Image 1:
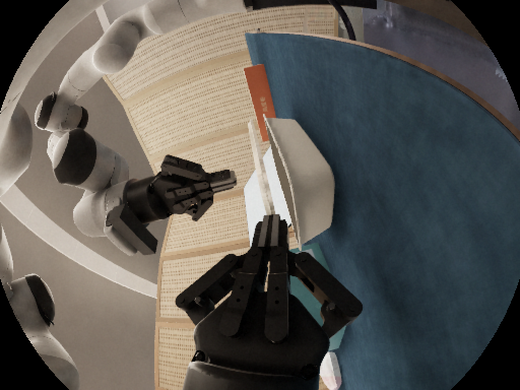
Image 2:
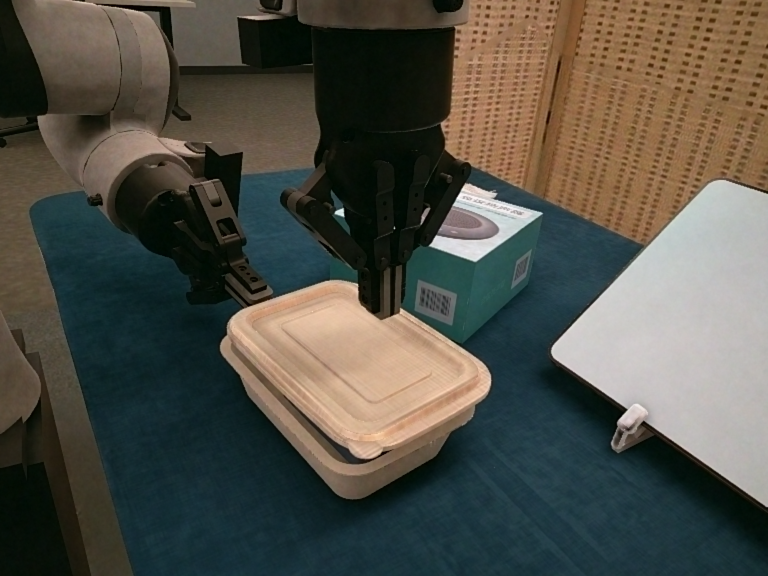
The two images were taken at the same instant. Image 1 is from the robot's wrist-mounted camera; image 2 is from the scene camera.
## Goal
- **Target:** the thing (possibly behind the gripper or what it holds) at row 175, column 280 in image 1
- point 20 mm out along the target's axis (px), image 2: (343, 348)
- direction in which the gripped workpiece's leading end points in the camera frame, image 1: [0.97, -0.23, -0.05]
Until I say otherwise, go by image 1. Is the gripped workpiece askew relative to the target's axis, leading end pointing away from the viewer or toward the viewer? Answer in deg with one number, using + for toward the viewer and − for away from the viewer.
-1.2
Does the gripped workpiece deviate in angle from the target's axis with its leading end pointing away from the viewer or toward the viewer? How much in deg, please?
1.2° away
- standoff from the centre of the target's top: 18.8 mm
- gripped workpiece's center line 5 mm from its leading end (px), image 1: (263, 179)
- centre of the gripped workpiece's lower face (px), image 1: (266, 178)
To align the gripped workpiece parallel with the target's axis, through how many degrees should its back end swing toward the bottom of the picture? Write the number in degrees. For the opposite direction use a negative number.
+0.8
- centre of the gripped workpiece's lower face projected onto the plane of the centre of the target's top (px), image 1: (280, 175)
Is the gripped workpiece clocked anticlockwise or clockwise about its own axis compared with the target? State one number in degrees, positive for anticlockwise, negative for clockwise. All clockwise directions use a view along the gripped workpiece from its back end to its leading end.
+0.9
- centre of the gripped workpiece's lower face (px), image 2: (353, 351)
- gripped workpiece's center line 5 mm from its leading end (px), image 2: (353, 346)
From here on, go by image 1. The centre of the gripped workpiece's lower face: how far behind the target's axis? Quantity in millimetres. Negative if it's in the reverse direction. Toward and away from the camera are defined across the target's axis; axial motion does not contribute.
+7.2
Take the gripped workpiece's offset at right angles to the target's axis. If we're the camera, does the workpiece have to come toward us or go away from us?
toward us
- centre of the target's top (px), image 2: (342, 371)
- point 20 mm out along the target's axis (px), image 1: (265, 178)
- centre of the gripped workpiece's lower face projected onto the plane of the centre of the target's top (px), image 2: (351, 373)
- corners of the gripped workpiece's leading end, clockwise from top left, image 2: (210, 322), (348, 277), (512, 384), (361, 470)
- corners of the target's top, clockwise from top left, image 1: (261, 109), (291, 181), (301, 259), (276, 172)
